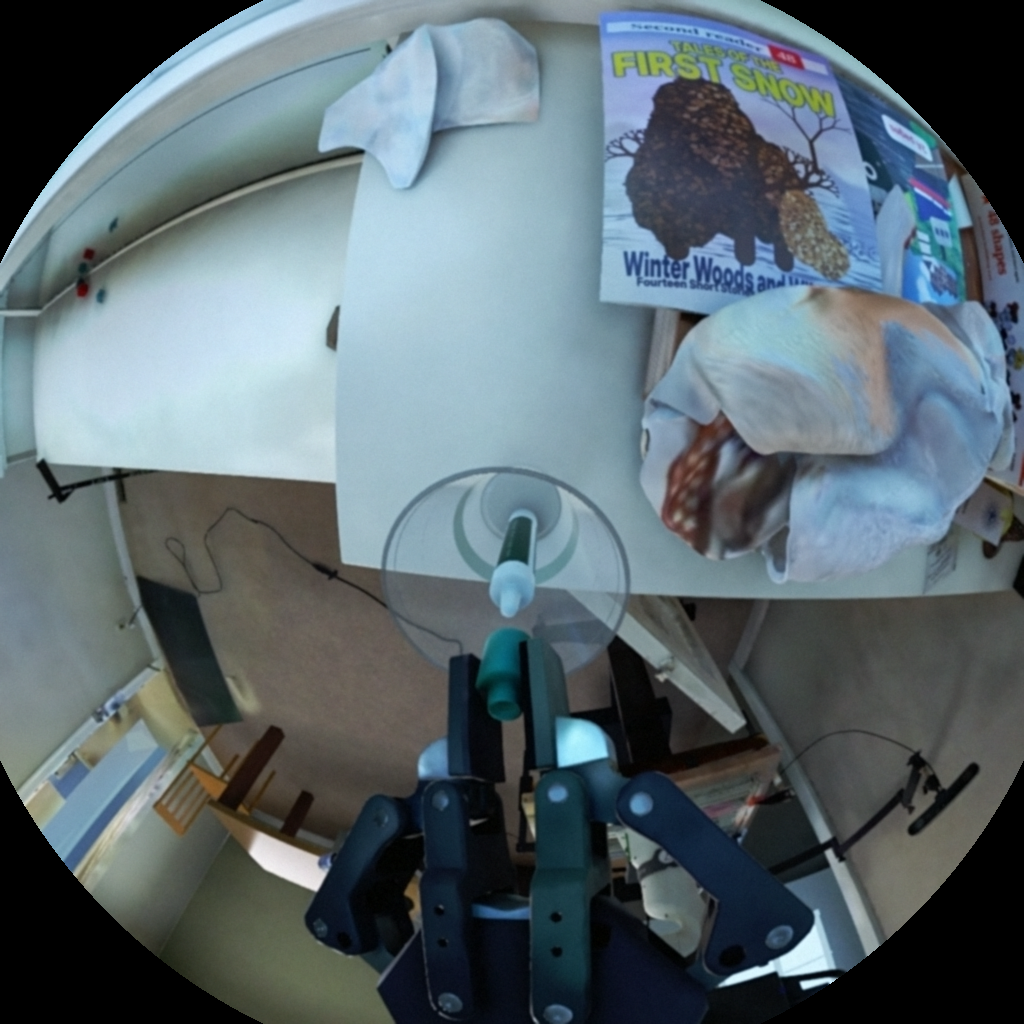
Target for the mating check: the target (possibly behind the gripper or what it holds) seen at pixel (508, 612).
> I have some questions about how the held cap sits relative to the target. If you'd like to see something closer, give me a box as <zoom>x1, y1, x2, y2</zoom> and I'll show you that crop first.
<zoom>430, 580, 590, 740</zoom>
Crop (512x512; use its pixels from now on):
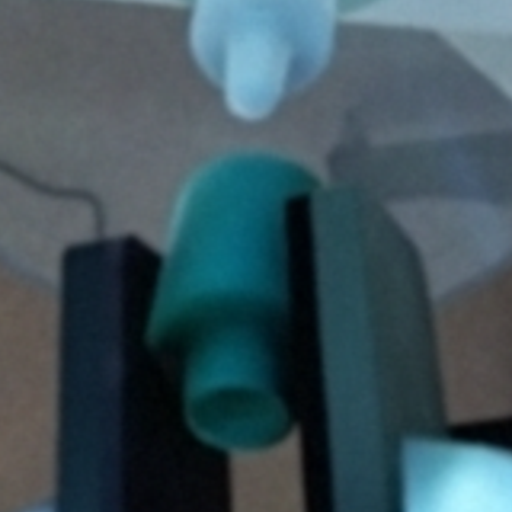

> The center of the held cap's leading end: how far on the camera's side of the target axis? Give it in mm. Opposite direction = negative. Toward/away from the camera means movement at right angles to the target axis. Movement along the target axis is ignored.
-2.3

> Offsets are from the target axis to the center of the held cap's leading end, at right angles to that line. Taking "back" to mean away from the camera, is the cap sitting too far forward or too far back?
too far back

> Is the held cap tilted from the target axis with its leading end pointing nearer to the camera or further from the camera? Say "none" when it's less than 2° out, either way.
nearer

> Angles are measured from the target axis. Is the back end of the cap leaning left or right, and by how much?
Right, 2°

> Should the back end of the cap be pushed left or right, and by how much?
Left, 2°

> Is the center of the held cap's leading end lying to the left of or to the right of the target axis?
right

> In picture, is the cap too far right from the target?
Yes
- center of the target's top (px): (250, 104)
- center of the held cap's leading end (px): (259, 216)
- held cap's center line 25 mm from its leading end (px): (241, 397)
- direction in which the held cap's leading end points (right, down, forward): [0.06, -0.37, 0.93]
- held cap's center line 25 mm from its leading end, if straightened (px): (236, 383)
